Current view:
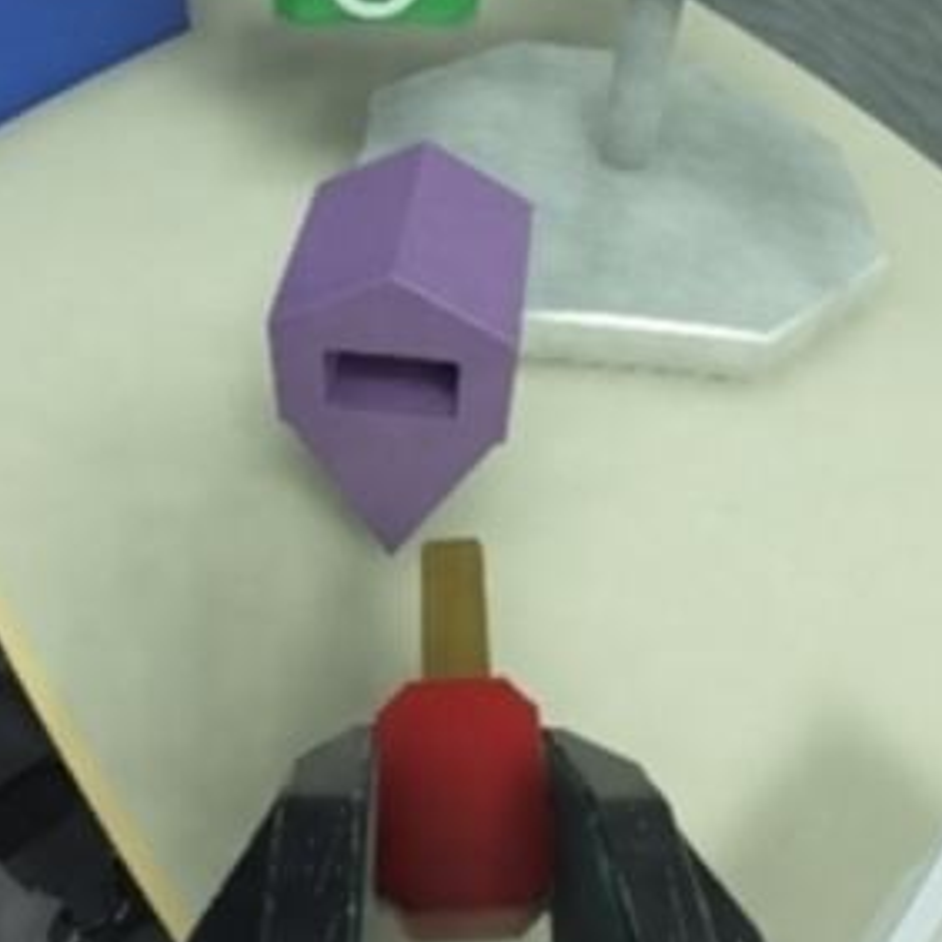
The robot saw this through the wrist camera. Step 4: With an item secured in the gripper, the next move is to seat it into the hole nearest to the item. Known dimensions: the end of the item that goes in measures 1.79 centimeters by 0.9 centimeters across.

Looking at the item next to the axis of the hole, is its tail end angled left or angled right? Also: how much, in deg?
6° right
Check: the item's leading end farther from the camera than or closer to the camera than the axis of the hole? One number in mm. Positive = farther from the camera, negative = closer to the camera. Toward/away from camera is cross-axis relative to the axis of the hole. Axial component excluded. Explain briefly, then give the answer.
Leading end at (451, 542), hole at (390, 385)
Gap along the axis ≈ 33.5 mm
Pushed straight in, it lands at (473, 382)
Its miss has a component of 16.5 px closer to the camera
Scale that way ≈ 4.12 px/mm
Offset = 16.5 / 4.12 = 4.0 mm
=> -4.0
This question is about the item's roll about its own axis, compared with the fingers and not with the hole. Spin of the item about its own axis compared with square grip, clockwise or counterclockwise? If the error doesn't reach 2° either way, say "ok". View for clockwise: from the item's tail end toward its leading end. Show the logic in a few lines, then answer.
Across its leading end, its midline runs from (423, 543) to (480, 540)
Square in the fingers, that would run from (422, 541) to (480, 542)
So it's rolled about 6° counterclockwise
=> Counterclockwise
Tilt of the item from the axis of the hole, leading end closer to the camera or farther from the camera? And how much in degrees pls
11° farther
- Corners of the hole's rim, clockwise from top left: (322, 348), (460, 362), (456, 420), (326, 407)
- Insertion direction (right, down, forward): [0.10, -0.87, 0.49]
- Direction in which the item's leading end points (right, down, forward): [-0.04, -0.77, 0.64]
